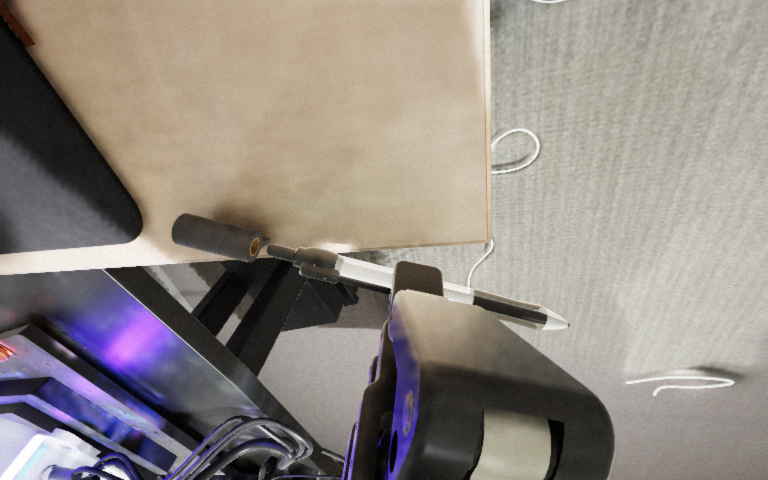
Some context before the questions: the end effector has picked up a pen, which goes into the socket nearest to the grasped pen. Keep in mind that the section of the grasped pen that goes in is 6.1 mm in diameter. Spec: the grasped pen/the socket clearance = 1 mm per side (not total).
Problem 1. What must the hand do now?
Move the pen 2.6 mm to the far side. Then slide it straight in.
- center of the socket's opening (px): [254, 246]
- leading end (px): [268, 249]
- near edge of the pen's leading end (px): [266, 248]
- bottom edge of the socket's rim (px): [252, 255]
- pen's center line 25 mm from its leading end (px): [320, 262]
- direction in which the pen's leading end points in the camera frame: [-0.97, -0.24, 0.01]
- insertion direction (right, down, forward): [-0.97, -0.24, 0.01]
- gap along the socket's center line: 7.5 mm
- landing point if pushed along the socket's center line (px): [252, 245]
